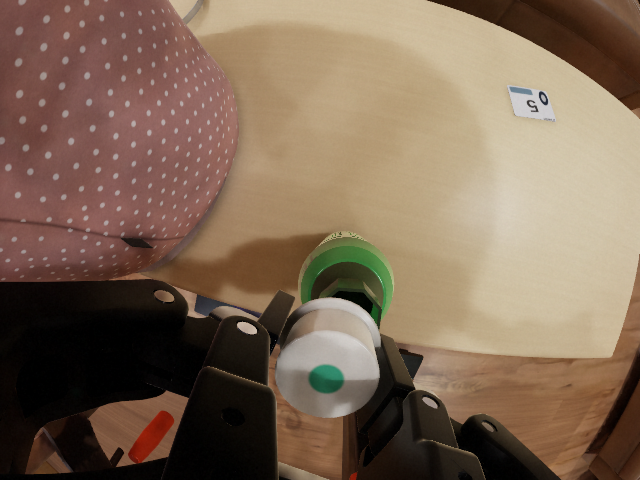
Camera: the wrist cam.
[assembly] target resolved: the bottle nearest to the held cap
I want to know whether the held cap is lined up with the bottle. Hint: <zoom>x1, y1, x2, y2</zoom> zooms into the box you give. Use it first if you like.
<zoom>260, 240, 410, 390</zoom>
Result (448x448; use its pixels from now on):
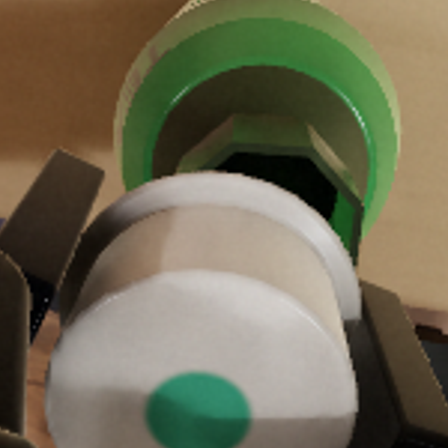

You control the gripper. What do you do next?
Move the held cap 7 mm to the right and 3 mm toward the viewer. Then slide it straight on.

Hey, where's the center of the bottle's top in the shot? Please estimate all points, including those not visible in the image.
[265, 236]

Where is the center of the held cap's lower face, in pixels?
[209, 313]

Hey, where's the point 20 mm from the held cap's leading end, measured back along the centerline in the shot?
[199, 397]

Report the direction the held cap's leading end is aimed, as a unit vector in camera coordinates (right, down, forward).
[0.08, -0.06, 0.99]

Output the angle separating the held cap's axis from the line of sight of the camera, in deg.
25°

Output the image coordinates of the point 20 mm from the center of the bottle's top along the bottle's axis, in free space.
[268, 293]

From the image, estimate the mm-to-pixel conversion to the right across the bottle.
7.1

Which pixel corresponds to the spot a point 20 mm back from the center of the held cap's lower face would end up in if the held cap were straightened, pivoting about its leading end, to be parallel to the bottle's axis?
[199, 397]

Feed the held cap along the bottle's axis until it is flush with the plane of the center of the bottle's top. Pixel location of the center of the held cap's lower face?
[215, 256]
